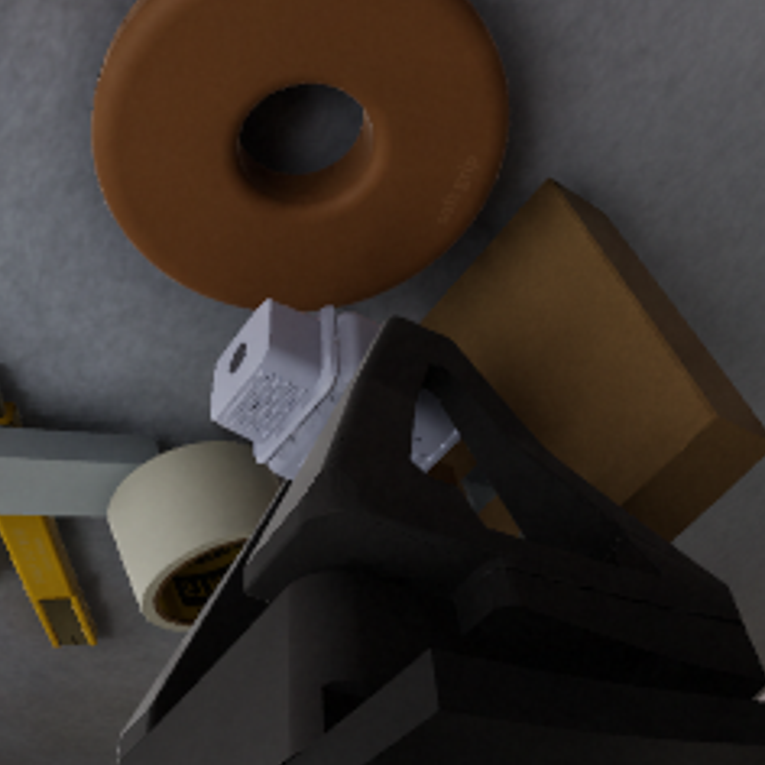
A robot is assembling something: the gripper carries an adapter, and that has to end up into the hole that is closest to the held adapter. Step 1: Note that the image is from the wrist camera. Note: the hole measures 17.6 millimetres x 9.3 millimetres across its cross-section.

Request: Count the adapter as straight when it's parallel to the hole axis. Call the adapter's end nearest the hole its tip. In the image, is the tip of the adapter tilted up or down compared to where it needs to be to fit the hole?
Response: down

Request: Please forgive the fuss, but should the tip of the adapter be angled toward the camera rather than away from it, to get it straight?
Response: No
